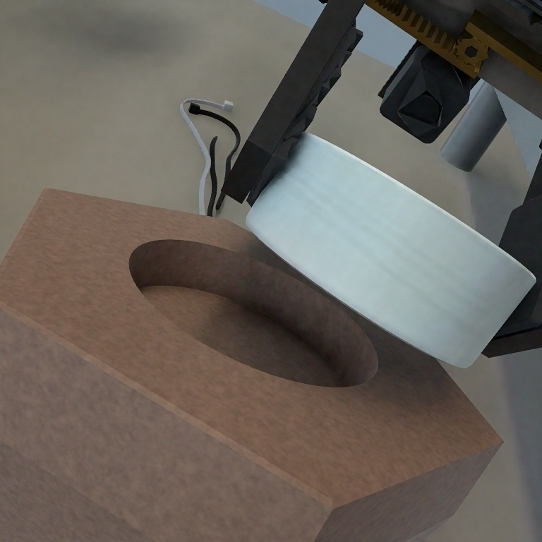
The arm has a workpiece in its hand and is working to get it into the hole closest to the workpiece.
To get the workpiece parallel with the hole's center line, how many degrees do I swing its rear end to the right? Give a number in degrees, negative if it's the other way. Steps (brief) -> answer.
Leading end at [353, 291]
20 mm back along its center line: [396, 227]
If it were straight, that would be at [388, 224]
The difference has a component of 9.1 px to the right
At about 3.95 px/mm, that's 9.1 / 3.95 = 2.3 mm
Its rear end leans asin(2.3 / 20) = 7° that way, so its leading end points to the left
So: -7

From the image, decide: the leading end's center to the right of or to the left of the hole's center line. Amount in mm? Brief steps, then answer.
Leading end at [353, 291], hole at [258, 303]
Gap along the axis ≈ 14.5 mm
Pushed straight in, it lands at [328, 337]
Its miss has a component of 78.4 px to the right
Scale that way ≈ 3.7 px/mm
Offset = 78.4 / 3.7 = 21.2 mm
So: Right, 21.2 mm

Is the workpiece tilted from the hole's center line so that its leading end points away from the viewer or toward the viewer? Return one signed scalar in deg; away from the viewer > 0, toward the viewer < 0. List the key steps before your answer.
Leading end at [353, 291]
20 mm back along its center line: [396, 227]
If it were straight, that would be at [388, 224]
The difference has a component of 2.0 px away from the viewer
At about 0.65 px/mm, that's 2.0 / 0.65 = 3.1 mm
Its rear end leans asin(3.1 / 20) = 9° that way, so its leading end points toward the viewer
So: -9

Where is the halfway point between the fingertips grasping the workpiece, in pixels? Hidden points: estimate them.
[383, 259]

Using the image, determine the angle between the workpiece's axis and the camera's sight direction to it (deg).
84°

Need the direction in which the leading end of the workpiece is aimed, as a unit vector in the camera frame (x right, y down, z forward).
[-0.53, 0.83, 0.16]

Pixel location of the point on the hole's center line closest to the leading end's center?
[280, 257]
